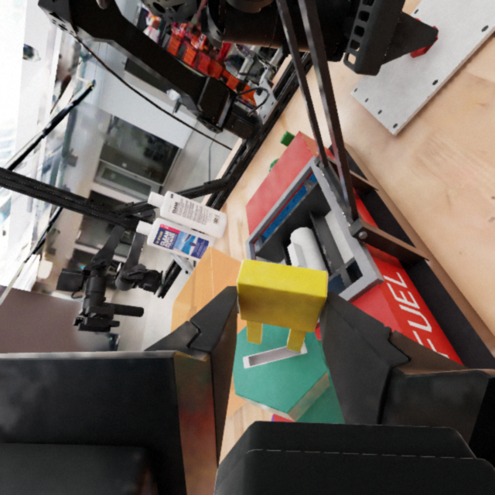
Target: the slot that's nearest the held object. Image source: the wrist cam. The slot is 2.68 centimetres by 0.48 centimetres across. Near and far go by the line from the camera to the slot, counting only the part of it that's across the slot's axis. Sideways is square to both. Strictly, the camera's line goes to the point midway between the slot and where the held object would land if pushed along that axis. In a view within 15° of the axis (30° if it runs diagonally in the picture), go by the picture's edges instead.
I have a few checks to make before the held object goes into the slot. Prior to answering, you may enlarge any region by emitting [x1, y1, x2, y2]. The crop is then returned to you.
[160, 240, 320, 400]
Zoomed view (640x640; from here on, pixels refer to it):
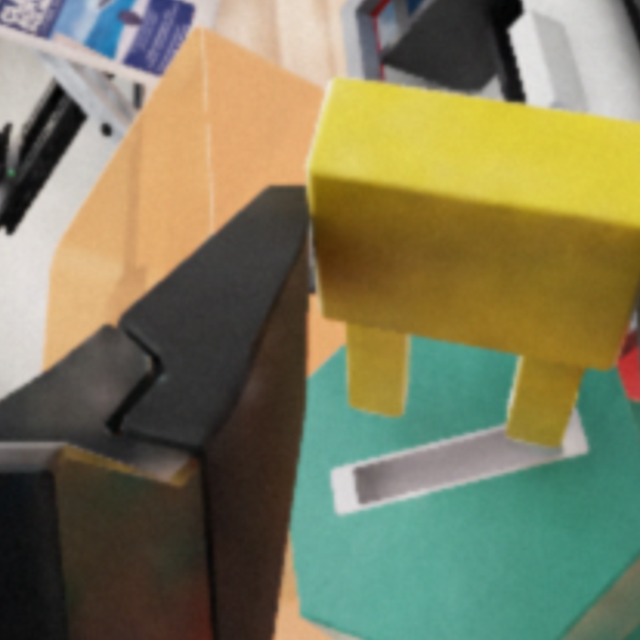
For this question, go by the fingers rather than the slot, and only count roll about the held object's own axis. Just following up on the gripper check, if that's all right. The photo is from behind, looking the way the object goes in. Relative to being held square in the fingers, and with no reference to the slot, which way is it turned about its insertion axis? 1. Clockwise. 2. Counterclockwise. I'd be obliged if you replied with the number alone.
1
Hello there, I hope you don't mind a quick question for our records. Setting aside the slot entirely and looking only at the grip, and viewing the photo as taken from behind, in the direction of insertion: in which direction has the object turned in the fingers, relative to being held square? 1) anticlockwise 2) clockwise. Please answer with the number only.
2
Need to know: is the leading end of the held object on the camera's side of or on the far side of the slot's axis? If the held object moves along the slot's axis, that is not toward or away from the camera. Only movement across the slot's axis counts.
far side
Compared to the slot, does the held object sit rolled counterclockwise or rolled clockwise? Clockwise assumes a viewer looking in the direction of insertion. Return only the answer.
clockwise
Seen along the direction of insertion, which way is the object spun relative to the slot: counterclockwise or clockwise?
It's spun clockwise.
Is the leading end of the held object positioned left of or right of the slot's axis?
right
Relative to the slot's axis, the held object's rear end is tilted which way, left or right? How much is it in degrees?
13° right
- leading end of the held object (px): (454, 423)
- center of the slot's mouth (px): (456, 461)
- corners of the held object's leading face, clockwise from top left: (360, 395), (553, 432), (552, 452), (356, 414)
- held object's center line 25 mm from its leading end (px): (465, 334)
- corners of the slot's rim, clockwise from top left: (352, 468), (554, 416), (565, 453), (358, 506)
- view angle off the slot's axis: 20°
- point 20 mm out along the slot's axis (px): (423, 407)
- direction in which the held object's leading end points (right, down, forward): [0.02, 0.65, 0.76]
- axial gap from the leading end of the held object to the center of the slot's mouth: 4.3 mm
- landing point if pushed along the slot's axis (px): (460, 434)
